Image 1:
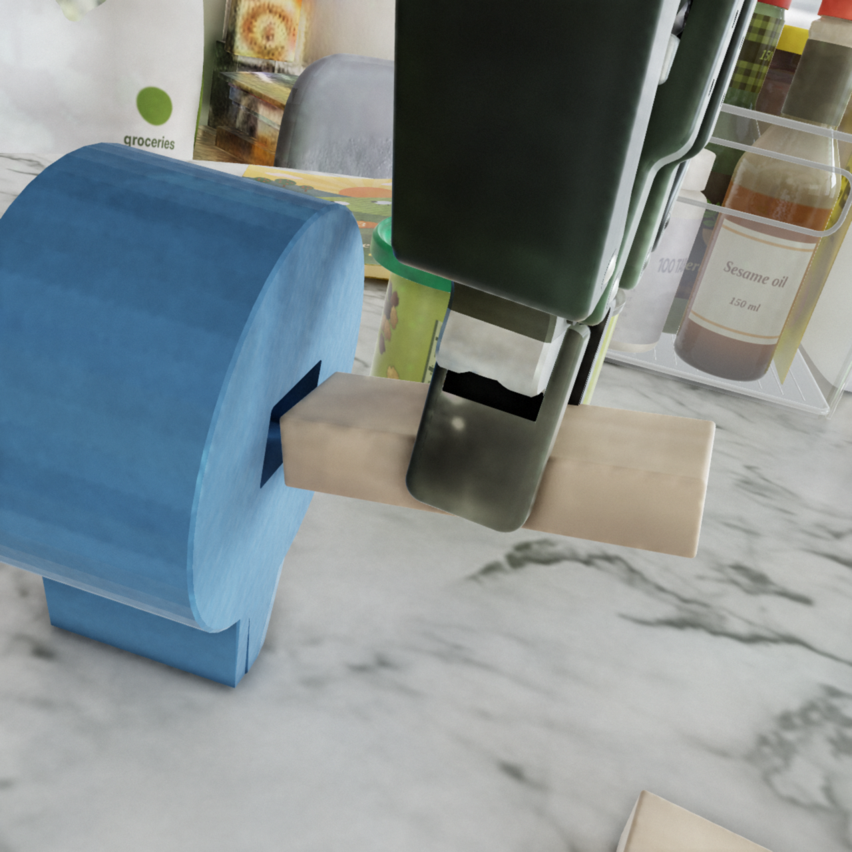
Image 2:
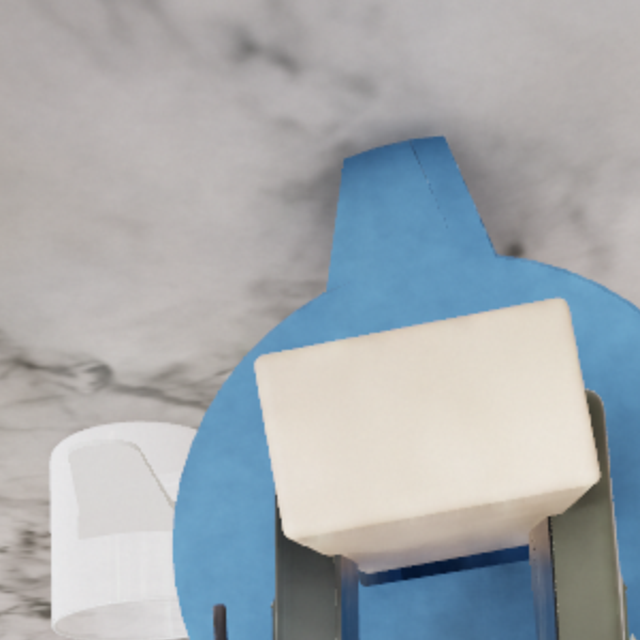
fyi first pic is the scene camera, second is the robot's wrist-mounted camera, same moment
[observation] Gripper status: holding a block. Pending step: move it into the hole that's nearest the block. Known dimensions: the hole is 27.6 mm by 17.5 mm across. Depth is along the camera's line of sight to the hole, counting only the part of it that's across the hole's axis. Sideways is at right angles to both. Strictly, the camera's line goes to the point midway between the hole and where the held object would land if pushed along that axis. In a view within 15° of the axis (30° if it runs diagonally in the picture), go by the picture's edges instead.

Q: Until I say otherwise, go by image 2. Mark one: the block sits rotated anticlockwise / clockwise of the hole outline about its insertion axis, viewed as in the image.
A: anticlockwise

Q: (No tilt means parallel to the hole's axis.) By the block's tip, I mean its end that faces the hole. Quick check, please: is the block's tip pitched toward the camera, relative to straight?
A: No

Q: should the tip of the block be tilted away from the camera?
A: no

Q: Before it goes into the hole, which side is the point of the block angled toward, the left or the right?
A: It's angled toward the left.

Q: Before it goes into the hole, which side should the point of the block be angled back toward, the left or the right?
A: It should be angled back toward the right.

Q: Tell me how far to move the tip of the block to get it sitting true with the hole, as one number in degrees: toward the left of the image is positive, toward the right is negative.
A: -2°

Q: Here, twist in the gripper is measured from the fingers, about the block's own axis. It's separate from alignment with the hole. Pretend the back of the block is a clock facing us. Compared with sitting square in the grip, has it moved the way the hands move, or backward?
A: It has moved backward, 8°.

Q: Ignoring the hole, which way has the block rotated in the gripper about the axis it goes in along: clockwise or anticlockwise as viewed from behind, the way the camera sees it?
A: anticlockwise
